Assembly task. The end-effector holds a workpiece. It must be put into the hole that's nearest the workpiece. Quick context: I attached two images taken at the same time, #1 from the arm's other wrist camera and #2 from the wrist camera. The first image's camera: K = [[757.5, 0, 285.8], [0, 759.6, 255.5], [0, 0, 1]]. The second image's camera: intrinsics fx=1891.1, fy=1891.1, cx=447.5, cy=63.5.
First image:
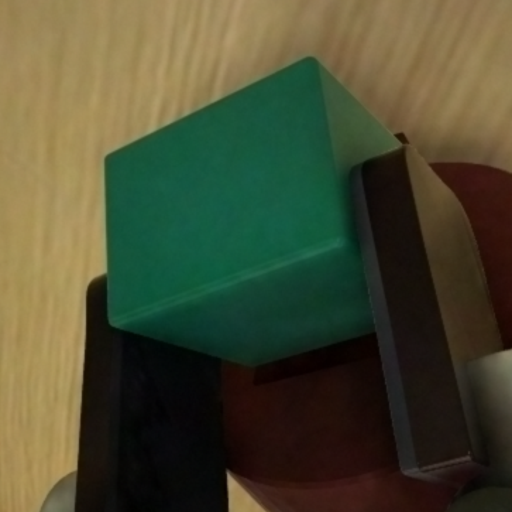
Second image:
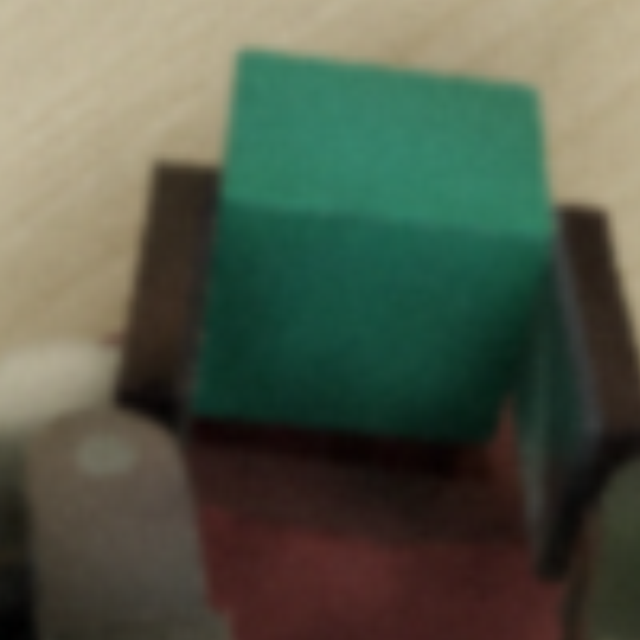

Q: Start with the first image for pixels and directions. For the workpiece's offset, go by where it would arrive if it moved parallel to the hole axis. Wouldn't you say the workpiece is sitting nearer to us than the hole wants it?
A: Yes
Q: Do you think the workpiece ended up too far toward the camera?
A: Yes
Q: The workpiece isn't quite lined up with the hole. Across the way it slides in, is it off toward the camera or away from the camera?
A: toward
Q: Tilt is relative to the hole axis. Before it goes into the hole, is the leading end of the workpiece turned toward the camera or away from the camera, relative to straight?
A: away
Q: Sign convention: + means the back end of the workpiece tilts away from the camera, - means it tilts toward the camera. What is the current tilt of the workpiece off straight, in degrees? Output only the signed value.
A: -25
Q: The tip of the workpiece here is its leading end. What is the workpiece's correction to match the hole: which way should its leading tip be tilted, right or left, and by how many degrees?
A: Left, 14 degrees
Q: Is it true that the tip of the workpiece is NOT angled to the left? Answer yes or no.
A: yes
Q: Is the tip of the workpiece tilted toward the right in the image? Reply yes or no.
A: yes
